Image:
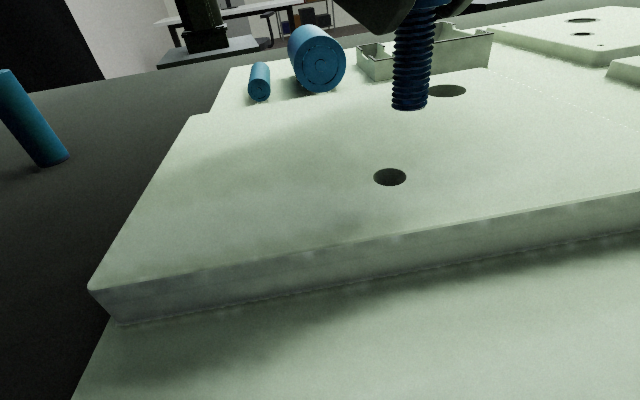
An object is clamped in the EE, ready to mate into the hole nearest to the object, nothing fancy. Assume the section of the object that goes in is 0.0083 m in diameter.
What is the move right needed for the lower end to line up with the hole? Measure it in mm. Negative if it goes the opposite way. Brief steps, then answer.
Lower end at (408, 105), hole at (389, 176)
Gap along the axis ≈ 20.1 mm
Pushed straight in, it lands at (405, 176)
Its miss has a component of 15.5 px right
Scale that way ≈ 3.68 px/mm
Offset = 15.5 / 3.68 = 4.2 mm
Final answer: -4.2
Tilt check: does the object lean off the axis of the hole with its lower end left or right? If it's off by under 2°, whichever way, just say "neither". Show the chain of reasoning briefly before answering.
Lower end at (408, 105)
10 mm back along its center line: (412, 60)
If it were straight, that would be at (411, 61)
The difference has a component of 0.8 px right
At about 4.78 px/mm, that's 0.8 / 4.78 = 0.2 mm
Its rear end leans asin(0.2 / 10) = 1° that way, so its lower end points left
Final answer: neither
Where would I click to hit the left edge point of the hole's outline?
(373, 176)
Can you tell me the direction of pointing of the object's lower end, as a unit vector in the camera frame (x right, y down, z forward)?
[0.10, 0.80, 0.59]
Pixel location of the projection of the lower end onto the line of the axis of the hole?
(390, 106)
